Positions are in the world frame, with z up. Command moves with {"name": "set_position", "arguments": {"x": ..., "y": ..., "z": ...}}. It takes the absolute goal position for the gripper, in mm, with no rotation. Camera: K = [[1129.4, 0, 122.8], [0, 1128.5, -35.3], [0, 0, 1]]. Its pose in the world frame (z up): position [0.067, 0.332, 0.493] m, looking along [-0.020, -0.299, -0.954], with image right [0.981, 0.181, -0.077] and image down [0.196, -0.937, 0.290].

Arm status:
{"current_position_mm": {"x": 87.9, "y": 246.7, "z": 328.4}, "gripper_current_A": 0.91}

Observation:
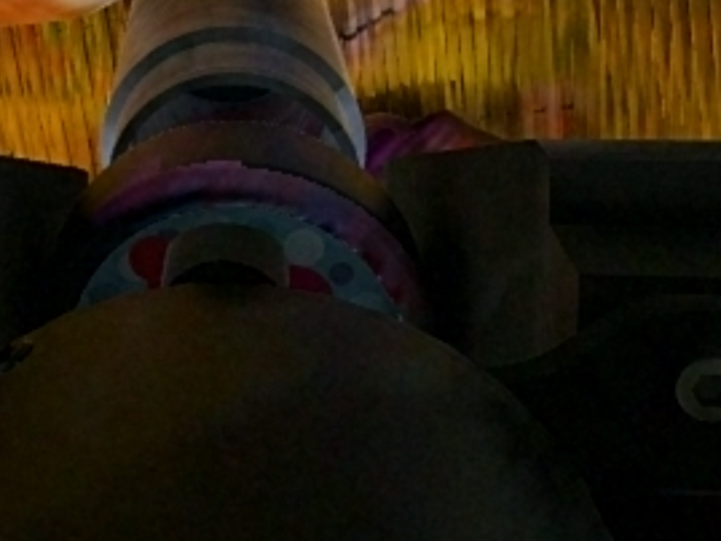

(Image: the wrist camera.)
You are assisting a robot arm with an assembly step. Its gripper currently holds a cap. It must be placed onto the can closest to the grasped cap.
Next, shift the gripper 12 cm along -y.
{"name": "set_position", "arguments": {"x": 87.9, "y": 126.7, "z": 328.4}}

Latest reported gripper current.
0.91 A

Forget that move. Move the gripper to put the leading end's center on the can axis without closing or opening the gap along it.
{"name": "set_position", "arguments": {"x": 88.1, "y": 247.2, "z": 328.4}}
